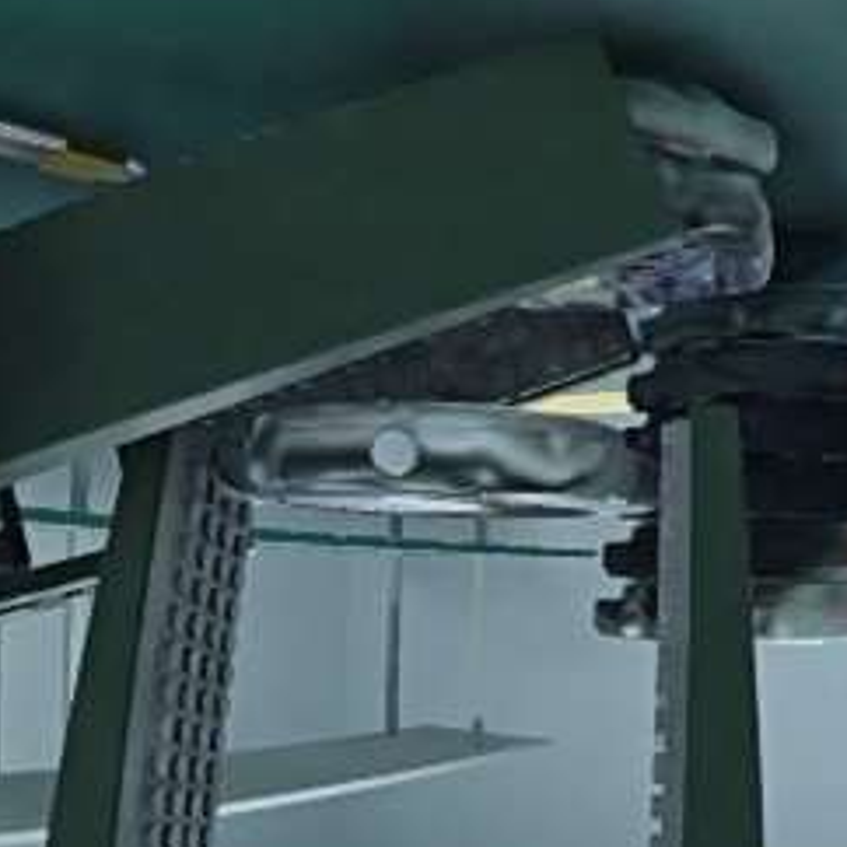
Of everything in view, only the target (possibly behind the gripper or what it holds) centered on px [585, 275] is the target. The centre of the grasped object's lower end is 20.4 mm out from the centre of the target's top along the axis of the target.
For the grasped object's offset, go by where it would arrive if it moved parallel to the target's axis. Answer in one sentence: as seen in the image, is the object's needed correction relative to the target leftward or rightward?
Its needed correction is rightward.
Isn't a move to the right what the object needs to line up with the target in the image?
Yes
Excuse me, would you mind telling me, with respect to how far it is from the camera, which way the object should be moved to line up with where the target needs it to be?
Farther from the camera
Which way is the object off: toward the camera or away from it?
Toward the camera, 7 mm.
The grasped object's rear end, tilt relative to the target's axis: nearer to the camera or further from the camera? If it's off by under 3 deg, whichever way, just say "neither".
neither
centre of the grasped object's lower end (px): (440, 427)
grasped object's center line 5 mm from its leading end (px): (438, 470)
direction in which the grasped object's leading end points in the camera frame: [0.03, -0.98, 0.21]
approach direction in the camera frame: [0.02, -0.98, 0.21]
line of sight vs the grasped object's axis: 83 deg
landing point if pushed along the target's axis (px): (445, 258)
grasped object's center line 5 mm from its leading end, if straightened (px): (439, 470)
